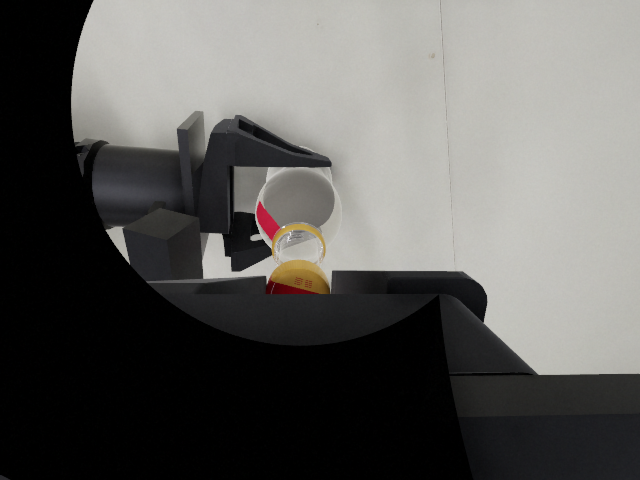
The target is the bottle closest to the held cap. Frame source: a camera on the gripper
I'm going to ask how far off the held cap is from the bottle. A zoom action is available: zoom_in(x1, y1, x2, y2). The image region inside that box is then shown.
zoom_in(250, 200, 380, 330)
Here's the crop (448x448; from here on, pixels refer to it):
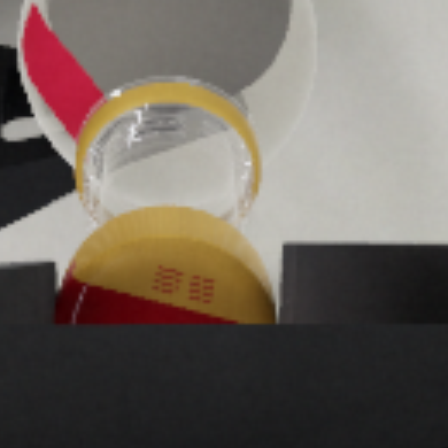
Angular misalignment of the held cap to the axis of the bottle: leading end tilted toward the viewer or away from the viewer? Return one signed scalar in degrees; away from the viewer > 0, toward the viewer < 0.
17
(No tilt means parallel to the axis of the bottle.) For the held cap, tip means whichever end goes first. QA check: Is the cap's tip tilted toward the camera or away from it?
The tip is tilted 17° away from the camera.
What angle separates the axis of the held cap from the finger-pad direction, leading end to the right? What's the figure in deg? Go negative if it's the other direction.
0
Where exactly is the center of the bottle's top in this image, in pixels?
[168, 217]
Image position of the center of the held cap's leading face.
[166, 306]
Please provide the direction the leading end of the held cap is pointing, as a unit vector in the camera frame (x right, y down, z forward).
[-0.06, -0.24, 0.97]
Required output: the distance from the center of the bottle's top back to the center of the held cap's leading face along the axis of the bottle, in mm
21.0 mm
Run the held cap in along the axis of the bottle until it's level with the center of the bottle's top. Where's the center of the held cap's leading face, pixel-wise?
[168, 219]
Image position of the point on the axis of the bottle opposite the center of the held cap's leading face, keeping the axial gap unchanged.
[166, 304]
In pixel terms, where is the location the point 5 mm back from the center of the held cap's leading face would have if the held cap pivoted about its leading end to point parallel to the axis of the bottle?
[166, 330]
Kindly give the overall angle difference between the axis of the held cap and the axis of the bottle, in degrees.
17°
